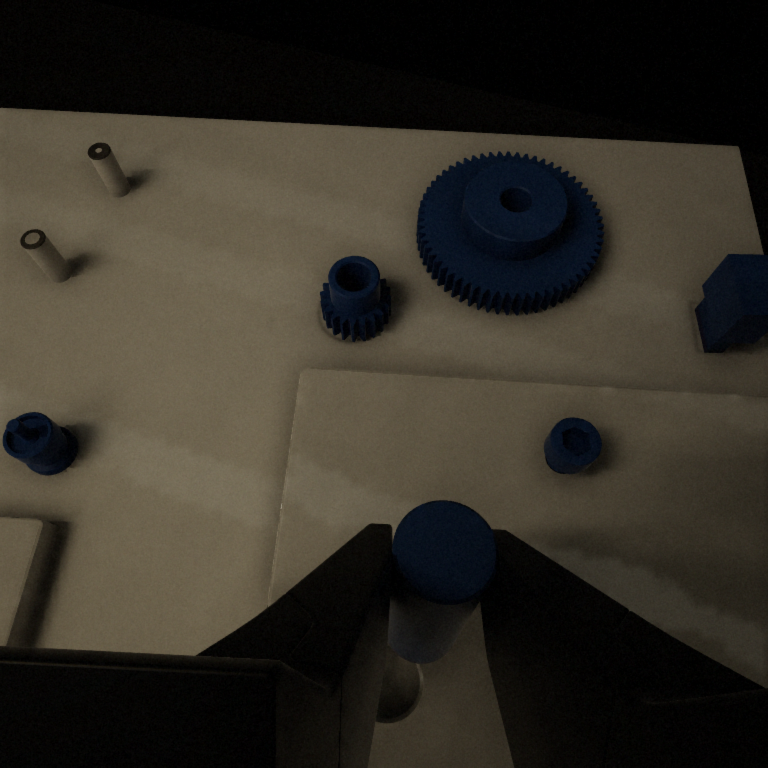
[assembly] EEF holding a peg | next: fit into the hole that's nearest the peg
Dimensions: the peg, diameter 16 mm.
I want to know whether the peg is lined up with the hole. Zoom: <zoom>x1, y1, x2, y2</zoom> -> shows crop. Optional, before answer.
<zoom>250, 478, 540, 768</zoom>
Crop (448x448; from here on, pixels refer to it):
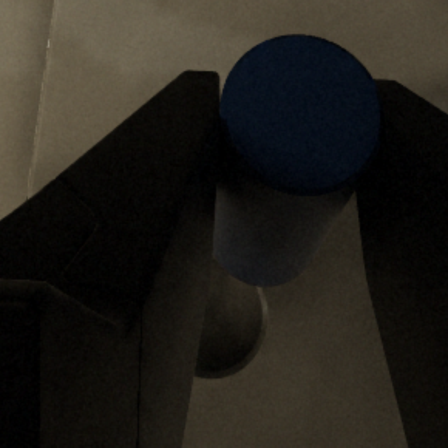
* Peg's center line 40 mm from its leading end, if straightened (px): (283, 198)
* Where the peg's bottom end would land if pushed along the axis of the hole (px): (256, 233)
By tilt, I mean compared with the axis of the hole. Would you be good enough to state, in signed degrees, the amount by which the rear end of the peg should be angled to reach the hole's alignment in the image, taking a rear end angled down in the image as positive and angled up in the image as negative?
+9°
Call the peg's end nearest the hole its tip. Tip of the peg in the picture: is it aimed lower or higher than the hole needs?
lower
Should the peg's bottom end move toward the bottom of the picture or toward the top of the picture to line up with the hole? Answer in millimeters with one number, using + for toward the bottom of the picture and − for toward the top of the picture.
11.6
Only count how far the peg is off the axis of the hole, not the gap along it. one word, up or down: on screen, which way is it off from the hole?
up
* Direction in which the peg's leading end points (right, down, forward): [-0.03, 0.55, 0.83]
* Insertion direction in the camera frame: [0.00, 0.42, 0.91]
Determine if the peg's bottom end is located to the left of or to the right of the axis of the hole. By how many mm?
Right, 7.1 mm
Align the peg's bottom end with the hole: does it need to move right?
No
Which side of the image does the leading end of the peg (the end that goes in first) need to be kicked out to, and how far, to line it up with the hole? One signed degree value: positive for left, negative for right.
-2°
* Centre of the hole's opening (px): (211, 315)
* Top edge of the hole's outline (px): (211, 255)
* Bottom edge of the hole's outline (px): (212, 378)
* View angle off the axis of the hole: 1°
